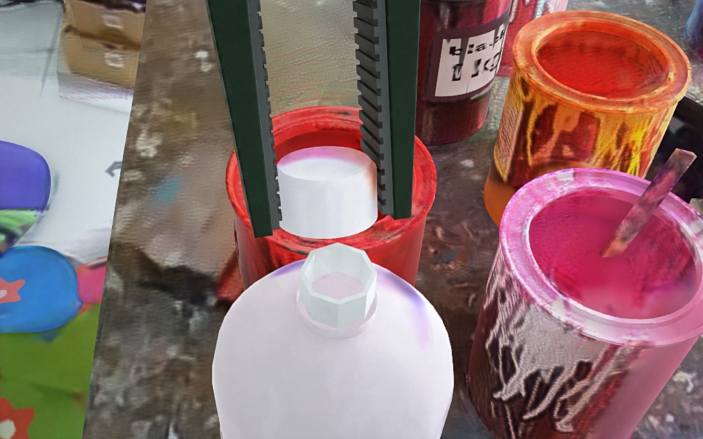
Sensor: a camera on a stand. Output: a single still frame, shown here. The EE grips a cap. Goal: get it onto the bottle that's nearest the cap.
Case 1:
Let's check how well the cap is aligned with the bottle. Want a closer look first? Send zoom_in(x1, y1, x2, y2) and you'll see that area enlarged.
zoom_in(200, 160, 450, 410)
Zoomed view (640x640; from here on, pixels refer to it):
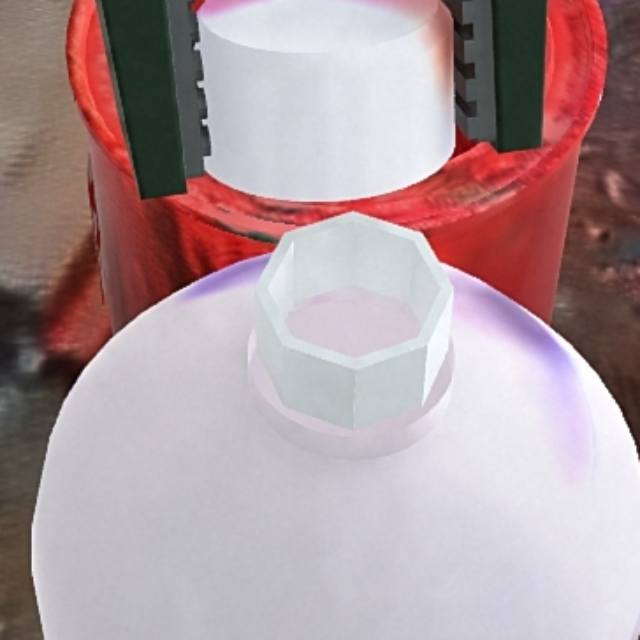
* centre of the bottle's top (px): (354, 287)
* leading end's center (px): (326, 143)
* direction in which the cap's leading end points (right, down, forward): [0.04, 0.89, 0.46]

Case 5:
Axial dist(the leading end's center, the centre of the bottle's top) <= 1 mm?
no
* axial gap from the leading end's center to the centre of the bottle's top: 19.3 mm
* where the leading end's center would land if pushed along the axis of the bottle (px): (324, 254)
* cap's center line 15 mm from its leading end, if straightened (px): (327, 44)

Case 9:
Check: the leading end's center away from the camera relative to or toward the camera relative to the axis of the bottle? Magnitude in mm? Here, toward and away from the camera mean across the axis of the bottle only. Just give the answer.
away, 4.7 mm

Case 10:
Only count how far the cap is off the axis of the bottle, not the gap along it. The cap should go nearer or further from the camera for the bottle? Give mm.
Nearer, 4.7 mm.

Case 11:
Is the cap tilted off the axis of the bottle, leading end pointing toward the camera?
yes

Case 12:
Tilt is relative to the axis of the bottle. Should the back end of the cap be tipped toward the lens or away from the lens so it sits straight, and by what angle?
Toward the lens, 21°

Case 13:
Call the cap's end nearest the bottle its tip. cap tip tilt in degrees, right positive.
4

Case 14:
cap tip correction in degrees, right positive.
-4
